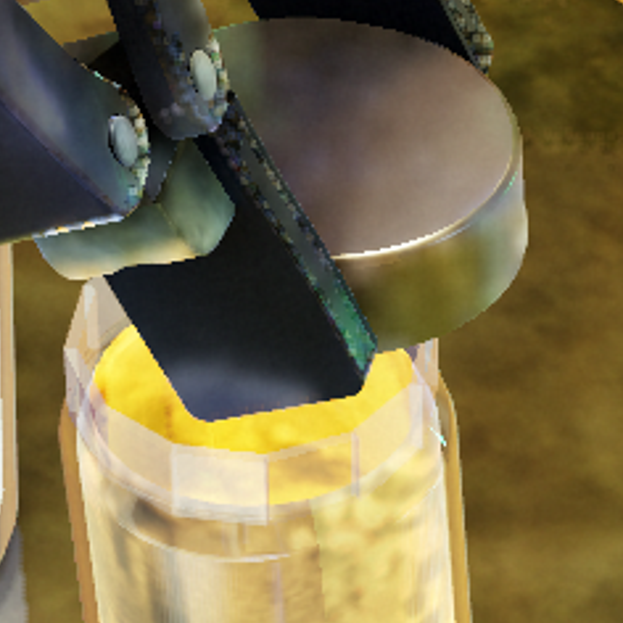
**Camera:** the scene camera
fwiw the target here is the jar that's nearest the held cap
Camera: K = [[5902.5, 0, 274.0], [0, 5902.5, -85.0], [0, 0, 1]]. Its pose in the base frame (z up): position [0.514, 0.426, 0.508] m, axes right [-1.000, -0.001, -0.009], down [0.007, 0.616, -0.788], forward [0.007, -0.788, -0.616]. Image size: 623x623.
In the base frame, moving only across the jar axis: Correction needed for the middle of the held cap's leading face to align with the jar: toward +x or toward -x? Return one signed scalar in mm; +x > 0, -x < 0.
7
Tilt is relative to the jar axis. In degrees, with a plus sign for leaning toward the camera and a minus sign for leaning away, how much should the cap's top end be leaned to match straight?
+3°
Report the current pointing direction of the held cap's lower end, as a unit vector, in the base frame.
[0.02, 0.05, -1.00]
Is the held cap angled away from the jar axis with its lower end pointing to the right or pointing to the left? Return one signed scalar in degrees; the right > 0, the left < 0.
-1
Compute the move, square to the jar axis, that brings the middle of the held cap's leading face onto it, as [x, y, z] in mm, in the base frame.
[7.0, 13.4, 0.0]
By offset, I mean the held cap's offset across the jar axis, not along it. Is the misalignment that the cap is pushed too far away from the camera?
Yes
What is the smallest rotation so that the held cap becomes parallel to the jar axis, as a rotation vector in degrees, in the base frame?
[-3, 1, 0]
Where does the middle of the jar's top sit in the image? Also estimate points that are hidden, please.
[250, 333]
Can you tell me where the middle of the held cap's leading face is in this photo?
[315, 228]
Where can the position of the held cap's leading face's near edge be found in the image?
[318, 363]
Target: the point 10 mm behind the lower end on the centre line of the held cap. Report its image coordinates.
[316, 154]
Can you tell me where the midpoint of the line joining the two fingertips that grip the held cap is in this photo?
[364, 248]
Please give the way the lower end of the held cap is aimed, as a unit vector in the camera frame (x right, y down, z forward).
[-0.01, 0.82, 0.57]
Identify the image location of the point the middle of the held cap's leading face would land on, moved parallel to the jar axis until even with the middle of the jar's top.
[315, 250]
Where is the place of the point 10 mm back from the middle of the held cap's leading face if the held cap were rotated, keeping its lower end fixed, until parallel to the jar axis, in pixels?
[315, 157]
